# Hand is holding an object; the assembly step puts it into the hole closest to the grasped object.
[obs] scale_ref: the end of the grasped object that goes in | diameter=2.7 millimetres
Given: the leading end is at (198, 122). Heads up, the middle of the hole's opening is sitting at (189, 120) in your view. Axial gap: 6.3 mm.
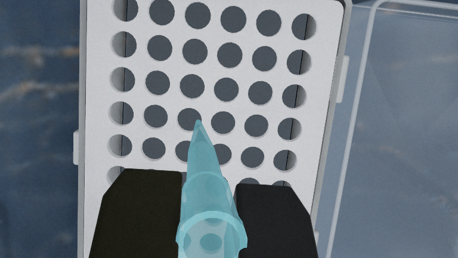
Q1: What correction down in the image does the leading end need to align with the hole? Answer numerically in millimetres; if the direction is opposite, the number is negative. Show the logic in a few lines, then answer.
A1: Leading end at (198, 122), hole at (189, 120)
Gap along the axis ≈ 6.3 mm
Pushed straight in, it lands at (199, 117)
Its miss has a component of 2.7 px up in the image
Scale that way ≈ 3.14 px/mm
Offset = 2.7 / 3.14 = 0.9 mm
=> 0.9
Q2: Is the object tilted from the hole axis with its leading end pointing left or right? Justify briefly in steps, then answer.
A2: Leading end at (198, 122)
50 mm back along its center line: (205, 186)
If it were straight, that would be at (182, 188)
The difference has a component of 22.7 px right
At about 5.7 px/mm, that's 22.7 / 5.7 = 4.0 mm
Its rear end leans asin(4.0 / 50) = 5° that way, so its leading end points left
=> left
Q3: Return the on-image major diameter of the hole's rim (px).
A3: 25 px
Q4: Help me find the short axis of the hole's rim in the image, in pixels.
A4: 24 px
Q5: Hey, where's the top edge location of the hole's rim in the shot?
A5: (188, 108)
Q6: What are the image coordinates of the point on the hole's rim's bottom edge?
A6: (189, 132)
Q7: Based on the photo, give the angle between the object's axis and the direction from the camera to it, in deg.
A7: 13°
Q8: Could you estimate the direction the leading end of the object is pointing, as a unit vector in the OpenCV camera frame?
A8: [-0.10, -0.24, 0.97]
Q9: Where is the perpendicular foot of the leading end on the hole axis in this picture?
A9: (187, 125)
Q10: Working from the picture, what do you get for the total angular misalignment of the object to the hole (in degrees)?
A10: 5°
